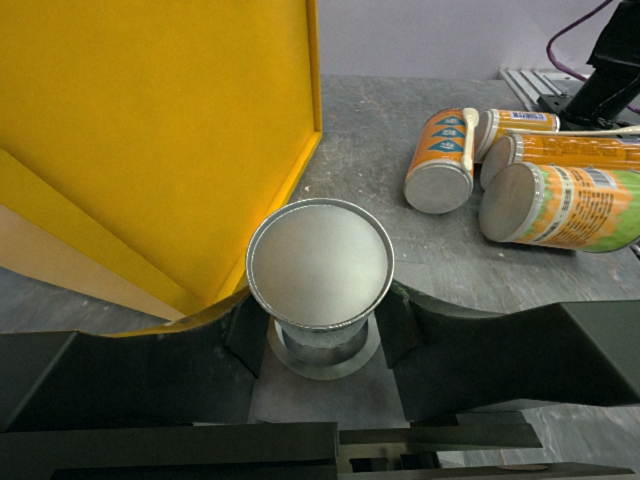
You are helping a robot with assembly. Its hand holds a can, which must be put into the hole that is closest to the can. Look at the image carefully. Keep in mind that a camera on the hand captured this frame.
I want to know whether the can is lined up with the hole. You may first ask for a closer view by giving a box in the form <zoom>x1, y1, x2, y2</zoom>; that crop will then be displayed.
<zoom>220, 190, 450, 420</zoom>
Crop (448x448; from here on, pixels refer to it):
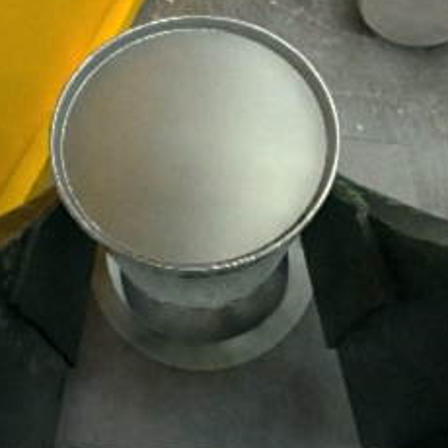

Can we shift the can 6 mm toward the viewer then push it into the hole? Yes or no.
No. Swing the can's tail end 4 degrees away from the viewer, pivoting on its lower end. Then make that move, and slide it straight in.

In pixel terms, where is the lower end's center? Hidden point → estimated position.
(198, 209)

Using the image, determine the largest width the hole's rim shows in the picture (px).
193 px

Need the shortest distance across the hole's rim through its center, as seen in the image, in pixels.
191 px

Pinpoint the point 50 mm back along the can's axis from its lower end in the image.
(194, 147)

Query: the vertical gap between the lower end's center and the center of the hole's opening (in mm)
8 mm

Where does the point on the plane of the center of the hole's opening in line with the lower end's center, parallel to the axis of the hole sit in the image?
(198, 217)

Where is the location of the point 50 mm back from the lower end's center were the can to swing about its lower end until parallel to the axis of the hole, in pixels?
(191, 134)
